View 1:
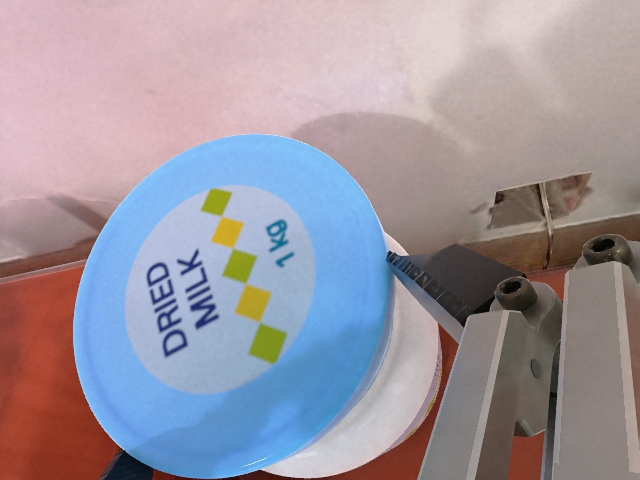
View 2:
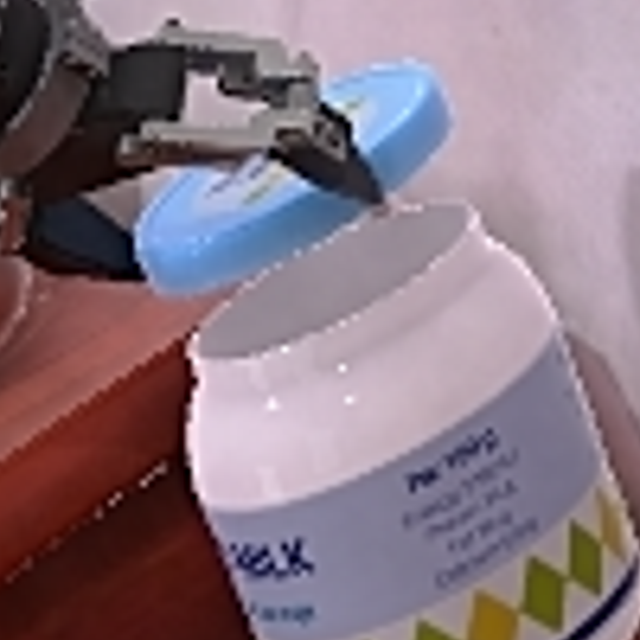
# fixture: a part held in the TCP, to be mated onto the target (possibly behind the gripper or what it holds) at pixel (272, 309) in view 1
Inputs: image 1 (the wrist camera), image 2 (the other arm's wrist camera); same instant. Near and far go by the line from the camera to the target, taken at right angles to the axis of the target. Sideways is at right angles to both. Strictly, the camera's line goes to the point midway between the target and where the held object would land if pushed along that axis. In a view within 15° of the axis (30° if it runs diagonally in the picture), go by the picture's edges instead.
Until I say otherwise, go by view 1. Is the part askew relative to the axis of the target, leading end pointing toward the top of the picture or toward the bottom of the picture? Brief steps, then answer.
Leading end at (236, 289)
10 mm back along its center line: (222, 283)
If it were straight, that would be at (222, 281)
The difference has a component of 1.5 px toward the bottom of the picture
At about 2.91 px/mm, that's 1.5 / 2.91 = 0.5 mm
Its tail end leans asin(0.5 / 10) = 3° that way, so its leading end points toward the top of the picture
Final answer: up
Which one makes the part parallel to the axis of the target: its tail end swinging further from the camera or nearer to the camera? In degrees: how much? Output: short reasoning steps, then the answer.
If it were straight, the part would be seen about 34° from end-on
It's seen about 31° from end-on
Its tail end leans 34 - 31 = 3° nearer to the camera, so its leading end points further from the camera
Final answer: further, 3°
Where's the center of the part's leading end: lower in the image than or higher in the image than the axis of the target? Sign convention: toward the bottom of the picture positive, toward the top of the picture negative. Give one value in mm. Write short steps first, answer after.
Leading end at (236, 289), target at (272, 309)
Gap along the axis ≈ 31.8 mm
Pushed straight on, it lands at (271, 310)
Its miss has a component of 1.4 px toward the bottom of the picture
Scale that way ≈ 2.28 px/mm
Offset = 1.4 / 2.28 = 0.6 mm
Final answer: 0.6
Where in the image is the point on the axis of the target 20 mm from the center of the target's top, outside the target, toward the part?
(252, 297)
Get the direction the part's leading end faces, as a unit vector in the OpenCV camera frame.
[0.28, 0.34, 0.90]
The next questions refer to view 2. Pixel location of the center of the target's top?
(331, 280)
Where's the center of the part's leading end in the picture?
(300, 196)
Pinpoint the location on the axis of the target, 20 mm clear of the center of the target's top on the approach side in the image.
(312, 227)
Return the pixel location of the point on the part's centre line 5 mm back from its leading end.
(294, 183)
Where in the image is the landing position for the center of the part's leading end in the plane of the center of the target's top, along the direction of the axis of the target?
(329, 280)
